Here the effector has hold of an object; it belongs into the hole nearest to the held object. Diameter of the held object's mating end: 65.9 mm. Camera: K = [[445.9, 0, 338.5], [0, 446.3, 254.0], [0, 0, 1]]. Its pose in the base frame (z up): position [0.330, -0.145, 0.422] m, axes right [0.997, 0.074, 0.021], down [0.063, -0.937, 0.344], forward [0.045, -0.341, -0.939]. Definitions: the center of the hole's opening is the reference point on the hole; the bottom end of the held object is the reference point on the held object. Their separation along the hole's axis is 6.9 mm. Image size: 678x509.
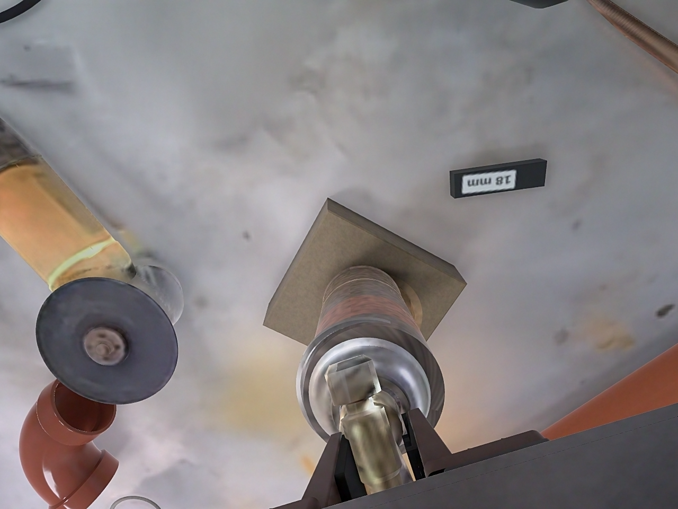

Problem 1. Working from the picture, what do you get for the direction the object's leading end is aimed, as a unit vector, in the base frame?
[0.06, -0.22, -0.97]
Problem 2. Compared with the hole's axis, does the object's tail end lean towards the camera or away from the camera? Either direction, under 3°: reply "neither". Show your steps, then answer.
Leading end at (362, 304)
50 mm back along its center line: (364, 321)
If it were straight, that would be at (367, 335)
The difference has a component of 13.8 px towards the camera
At about 1.22 px/mm, that's 13.8 / 1.22 = 11.3 mm
Its tail end leans asin(11.3 / 50) = 13° that way, so its leading end points away from the camera
Final answer: towards
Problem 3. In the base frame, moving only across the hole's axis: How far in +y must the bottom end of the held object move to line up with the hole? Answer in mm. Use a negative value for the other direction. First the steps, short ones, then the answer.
Move right ≈ 7.7 mm, along [0.97, 0.25, 0.00]
Move away from the camera ≈ 17.9 mm, along [0.25, -0.97, 0.00]
y: 7.7 × 0.25 + 17.9 × -0.97 = -15.4 mm
Final answer: -15.4
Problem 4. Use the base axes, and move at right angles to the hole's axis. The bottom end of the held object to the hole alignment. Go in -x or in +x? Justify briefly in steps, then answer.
Move right ≈ 7.7 mm, along [0.97, 0.25, 0.00]
Move away from the camera ≈ 17.9 mm, along [0.25, -0.97, 0.00]
x: 7.7 × 0.97 + 17.9 × 0.25 = 11.9 mm
Final answer: +x
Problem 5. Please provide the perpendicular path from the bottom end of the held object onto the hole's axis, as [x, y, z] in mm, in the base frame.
[12.0, -15.4, 0.0]
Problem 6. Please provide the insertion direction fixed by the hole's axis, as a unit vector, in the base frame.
[0.00, 0.00, -1.00]
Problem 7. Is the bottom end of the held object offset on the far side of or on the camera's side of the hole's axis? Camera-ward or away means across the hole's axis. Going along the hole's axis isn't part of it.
camera's side
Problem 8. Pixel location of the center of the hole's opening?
(373, 318)
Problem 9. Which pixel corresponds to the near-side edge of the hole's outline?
(367, 281)
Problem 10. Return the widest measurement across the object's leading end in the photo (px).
80 px
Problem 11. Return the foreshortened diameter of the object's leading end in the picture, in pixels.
77 px
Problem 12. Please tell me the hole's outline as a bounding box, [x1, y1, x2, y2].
[332, 280, 414, 353]
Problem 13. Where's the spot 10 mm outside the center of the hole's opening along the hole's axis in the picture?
(375, 323)
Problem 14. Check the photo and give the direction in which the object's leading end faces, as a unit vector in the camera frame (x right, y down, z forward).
[0.02, -0.13, 0.99]
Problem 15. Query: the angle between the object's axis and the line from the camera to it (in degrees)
14°
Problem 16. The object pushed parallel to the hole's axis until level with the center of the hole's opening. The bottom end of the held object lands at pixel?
(361, 301)
